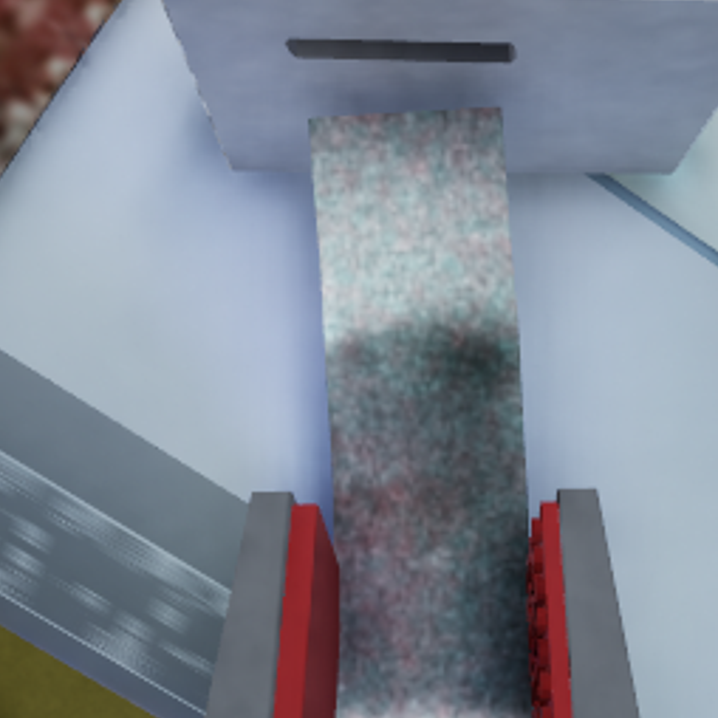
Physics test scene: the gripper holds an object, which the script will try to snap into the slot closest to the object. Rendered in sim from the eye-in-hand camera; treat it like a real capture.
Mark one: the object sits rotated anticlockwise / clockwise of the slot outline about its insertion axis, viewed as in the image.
anticlockwise

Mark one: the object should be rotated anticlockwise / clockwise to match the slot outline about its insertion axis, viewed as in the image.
clockwise

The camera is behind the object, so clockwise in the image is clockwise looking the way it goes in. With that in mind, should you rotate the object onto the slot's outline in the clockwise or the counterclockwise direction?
Rotate it in the clockwise direction.

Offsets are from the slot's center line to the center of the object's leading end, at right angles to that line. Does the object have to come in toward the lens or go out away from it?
in
